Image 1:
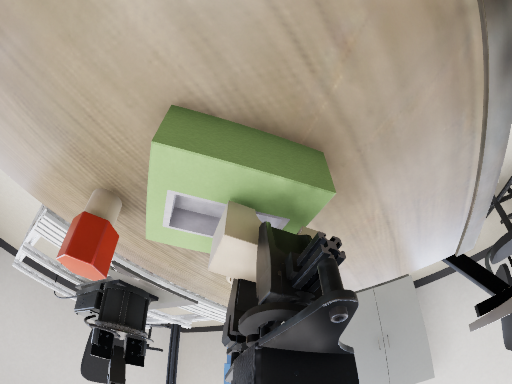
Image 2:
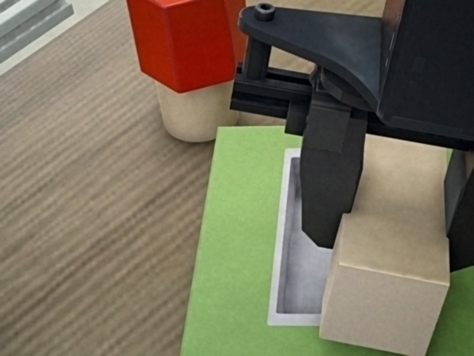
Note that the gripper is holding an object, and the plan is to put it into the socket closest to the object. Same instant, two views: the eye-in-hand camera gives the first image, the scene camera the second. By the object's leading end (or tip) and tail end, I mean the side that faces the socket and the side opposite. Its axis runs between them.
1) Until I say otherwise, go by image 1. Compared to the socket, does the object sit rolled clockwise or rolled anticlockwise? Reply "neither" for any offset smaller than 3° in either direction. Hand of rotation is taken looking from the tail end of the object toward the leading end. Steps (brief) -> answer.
Across its leading end, its midline runs from [220, 218] to [312, 248]
Matched to the socket, that would run from [219, 219] to [312, 247]
So it's rolled about 2° clockwise
=> neither
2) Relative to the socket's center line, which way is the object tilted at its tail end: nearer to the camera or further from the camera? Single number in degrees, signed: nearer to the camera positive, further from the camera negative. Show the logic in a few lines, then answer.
Leading end at [268, 234]
10 mm back along its center line: [269, 246]
If it were straight, that would be at [269, 248]
The difference has a component of 2.2 px nearer to the camera
At about 0.85 px/mm, that's 2.2 / 0.85 = 2.6 mm
Its tail end leans asin(2.6 / 10) = 15° that way, so its leading end points further from the camera
=> 15
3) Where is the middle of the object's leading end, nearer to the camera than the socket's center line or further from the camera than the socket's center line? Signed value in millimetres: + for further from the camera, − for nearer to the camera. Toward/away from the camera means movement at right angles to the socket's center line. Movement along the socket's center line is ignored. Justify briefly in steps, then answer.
Image 1: leading end at [268, 234], socket at [223, 223]
Image 2: leading end at [375, 273], socket at [338, 230]
Let g be the gap along the axis, d the offset away from image 1's camera, and s the offset to the right in image 1
s ≈ 29.1 mm
In image 1 it looks 4.4 mm out along the axis: 0.82 g + 0.57 d - 0.06 s = 4.4
In image 2 it looks 9.8 mm across the axis (right is positive): -0.97 d + 0.24 s = 9.8
Solving: g = 9.5 mm, d = -2.9 mm
=> -2.9
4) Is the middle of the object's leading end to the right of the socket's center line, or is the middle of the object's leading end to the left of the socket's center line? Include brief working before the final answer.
Leading end at [268, 234], socket at [223, 223]
Gap along the axis ≈ 9.8 mm
Pushed straight in, it lands at [268, 221]
Its miss has a component of 45.3 px to the right
Scale that way ≈ 1.56 px/mm
Offset = 45.3 / 1.56 = 29.0 mm
=> Right
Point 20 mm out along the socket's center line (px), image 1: [220, 250]
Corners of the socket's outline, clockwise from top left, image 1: [174, 194], [282, 219], [261, 245], [168, 226]
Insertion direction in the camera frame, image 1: [-0.01, -0.73, 0.68]
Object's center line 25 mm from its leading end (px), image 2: [394, 208]
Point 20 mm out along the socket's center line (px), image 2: [335, 185]
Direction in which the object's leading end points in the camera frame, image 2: [-0.14, 0.78, 0.61]
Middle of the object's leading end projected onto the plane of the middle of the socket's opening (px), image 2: [376, 294]
